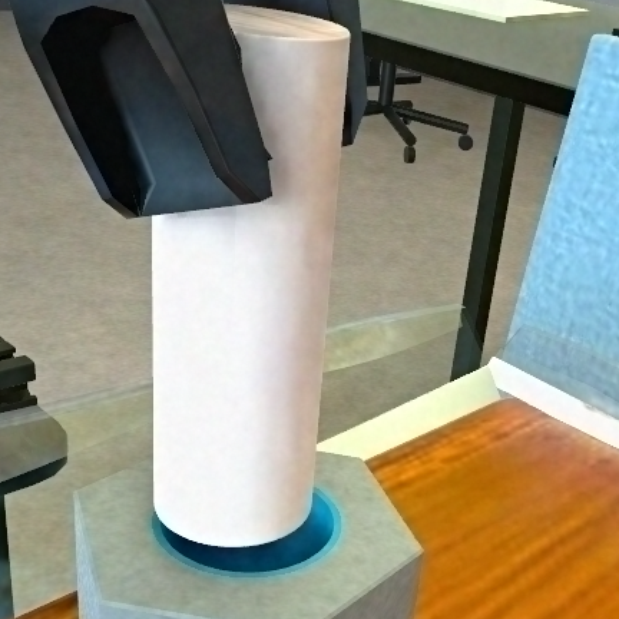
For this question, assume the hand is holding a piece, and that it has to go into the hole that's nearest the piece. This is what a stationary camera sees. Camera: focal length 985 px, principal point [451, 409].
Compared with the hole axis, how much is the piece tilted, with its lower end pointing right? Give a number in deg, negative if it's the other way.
0
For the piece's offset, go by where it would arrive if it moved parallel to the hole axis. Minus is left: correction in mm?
3.0 mm
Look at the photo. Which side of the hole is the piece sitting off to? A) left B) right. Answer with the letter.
A
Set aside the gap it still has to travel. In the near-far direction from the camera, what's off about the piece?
It's too near the camera.
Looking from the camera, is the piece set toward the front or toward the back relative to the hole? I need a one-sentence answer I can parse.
It is set toward the front.
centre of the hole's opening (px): [248, 519]
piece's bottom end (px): [234, 502]
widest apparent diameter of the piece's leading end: 157 px
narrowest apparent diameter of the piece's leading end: 87 px
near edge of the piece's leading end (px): [231, 548]
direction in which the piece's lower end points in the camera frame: [-0.13, 0.87, 0.47]
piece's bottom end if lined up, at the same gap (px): [250, 495]
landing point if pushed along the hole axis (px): [232, 526]
